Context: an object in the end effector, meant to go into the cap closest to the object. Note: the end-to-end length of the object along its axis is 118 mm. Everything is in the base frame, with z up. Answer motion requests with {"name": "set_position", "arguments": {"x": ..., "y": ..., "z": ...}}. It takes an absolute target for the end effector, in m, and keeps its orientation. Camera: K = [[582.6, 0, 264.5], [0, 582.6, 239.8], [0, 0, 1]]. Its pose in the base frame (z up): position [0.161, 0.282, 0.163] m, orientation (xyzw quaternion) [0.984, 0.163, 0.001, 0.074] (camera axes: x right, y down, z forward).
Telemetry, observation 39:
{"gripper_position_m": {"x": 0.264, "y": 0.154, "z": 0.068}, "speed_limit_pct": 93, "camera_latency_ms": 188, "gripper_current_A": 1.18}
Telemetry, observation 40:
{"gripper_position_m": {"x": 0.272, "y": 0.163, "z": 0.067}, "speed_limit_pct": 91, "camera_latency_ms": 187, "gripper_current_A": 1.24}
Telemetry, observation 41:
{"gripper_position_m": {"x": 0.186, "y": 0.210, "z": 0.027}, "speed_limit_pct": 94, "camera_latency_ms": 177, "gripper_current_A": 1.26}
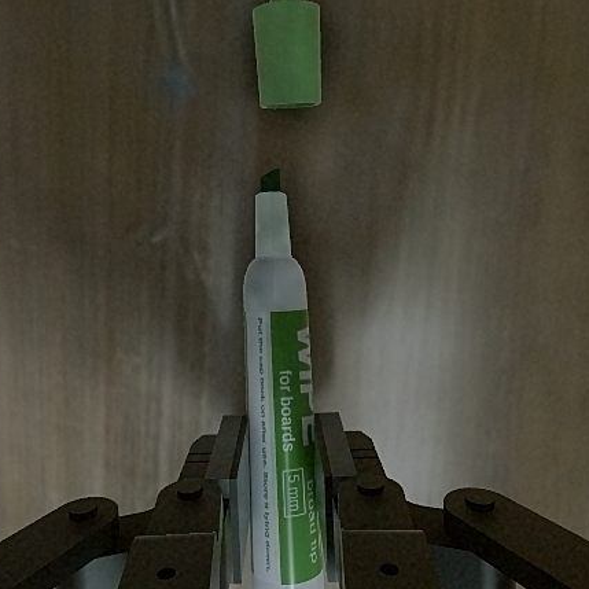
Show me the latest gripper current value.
1.26 A

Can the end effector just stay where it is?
{"name": "set_position", "arguments": {"x": 0.186, "y": 0.210, "z": 0.027}}
